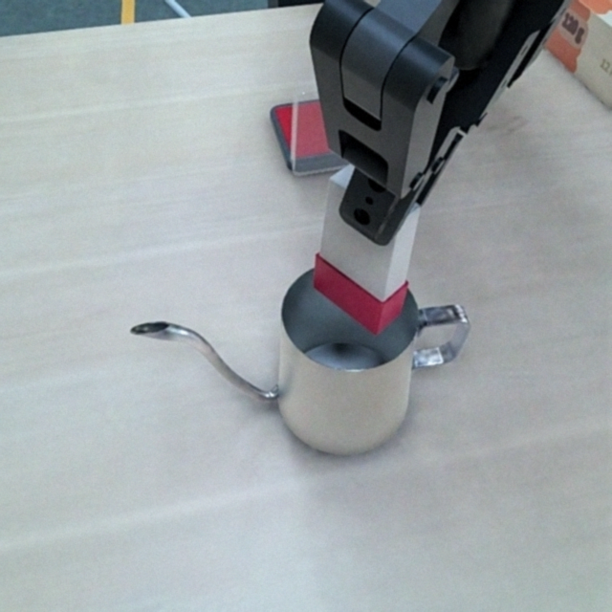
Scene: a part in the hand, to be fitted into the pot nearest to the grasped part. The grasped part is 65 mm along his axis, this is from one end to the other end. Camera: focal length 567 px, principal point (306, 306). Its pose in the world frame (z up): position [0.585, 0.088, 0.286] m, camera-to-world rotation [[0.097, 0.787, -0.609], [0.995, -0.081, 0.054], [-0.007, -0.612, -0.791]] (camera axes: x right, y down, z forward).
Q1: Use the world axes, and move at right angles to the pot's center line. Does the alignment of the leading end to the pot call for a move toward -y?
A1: Yes
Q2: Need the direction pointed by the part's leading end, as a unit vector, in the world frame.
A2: [-0.02, -0.04, -1.00]
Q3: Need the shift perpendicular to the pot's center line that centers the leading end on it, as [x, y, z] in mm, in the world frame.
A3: [2.4, -2.9, 0.0]
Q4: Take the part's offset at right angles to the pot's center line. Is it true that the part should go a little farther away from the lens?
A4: No
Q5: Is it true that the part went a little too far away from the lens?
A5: Yes
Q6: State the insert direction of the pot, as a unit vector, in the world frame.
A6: [0.00, 0.00, -1.00]
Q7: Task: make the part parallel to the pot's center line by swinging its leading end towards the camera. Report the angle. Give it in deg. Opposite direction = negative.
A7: 1
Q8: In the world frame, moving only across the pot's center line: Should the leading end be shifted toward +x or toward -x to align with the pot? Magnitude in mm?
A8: 2.4 mm +x
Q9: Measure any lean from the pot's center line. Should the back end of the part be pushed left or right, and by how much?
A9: Left, 2°
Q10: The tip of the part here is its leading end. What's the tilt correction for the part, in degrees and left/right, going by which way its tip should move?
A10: 2° right
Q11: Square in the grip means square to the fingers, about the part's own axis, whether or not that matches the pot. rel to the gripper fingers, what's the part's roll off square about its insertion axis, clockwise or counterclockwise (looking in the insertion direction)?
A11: clockwise
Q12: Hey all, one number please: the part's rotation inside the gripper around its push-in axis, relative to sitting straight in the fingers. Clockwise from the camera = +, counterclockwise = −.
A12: 9°
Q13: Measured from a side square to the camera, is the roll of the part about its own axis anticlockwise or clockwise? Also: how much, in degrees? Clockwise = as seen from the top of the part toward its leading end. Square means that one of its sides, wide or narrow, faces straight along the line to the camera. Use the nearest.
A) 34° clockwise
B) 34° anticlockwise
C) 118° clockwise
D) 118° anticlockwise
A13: A
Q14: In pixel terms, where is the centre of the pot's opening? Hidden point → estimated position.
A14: (349, 311)
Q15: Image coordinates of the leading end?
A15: (356, 300)
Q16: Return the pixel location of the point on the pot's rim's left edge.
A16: (282, 305)
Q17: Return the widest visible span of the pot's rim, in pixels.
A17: 135
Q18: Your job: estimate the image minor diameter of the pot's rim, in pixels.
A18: 107
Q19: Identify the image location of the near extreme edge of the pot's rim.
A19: (344, 369)
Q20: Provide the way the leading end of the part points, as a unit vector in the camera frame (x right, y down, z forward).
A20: [-0.03, 0.60, 0.80]
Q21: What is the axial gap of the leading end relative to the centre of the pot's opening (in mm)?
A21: 5.4
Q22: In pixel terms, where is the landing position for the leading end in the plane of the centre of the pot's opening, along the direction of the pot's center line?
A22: (355, 307)
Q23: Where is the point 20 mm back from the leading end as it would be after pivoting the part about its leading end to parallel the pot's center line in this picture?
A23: (359, 271)
